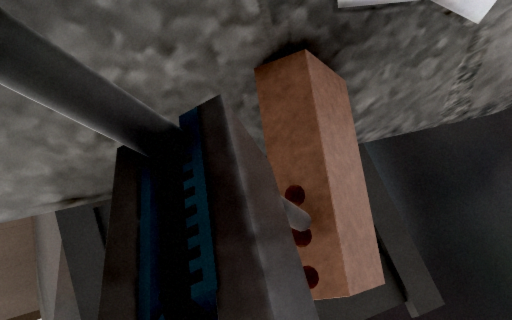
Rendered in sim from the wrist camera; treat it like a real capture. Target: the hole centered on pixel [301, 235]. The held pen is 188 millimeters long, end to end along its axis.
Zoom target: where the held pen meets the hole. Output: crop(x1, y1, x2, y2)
crop(250, 190, 350, 290)
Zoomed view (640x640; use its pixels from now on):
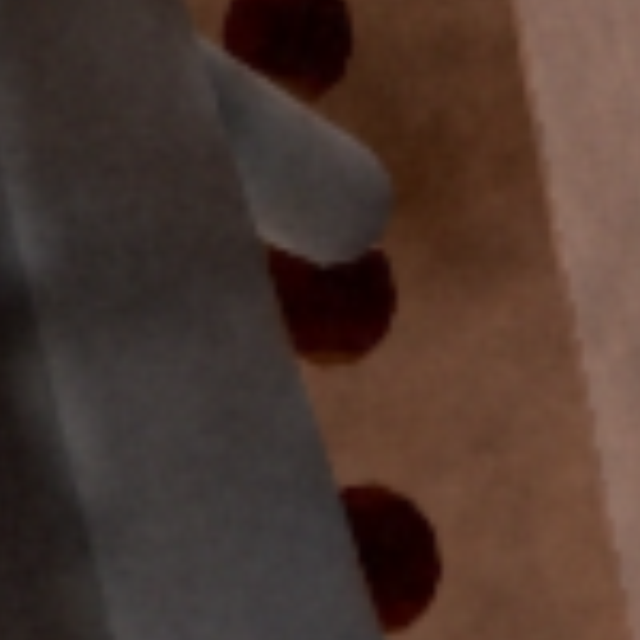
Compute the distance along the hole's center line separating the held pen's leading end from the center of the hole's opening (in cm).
0.51
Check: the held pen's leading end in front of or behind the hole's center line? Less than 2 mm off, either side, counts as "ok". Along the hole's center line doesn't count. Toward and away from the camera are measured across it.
In front
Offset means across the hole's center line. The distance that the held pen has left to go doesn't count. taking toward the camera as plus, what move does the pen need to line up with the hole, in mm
-3.1 mm
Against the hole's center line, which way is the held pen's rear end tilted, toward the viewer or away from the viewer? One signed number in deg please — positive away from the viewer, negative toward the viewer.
-10
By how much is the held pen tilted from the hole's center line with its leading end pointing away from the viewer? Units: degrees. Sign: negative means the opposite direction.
+10
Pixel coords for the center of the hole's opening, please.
(328, 293)
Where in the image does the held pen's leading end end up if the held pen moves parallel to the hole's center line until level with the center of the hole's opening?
(373, 207)
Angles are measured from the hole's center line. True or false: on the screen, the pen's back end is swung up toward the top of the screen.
True
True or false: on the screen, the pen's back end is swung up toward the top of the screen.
True
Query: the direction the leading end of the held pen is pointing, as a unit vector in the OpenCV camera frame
[0.33, 0.26, 0.91]
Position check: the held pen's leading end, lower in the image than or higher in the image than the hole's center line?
Higher
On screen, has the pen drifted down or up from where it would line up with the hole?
Up
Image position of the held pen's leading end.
(339, 206)
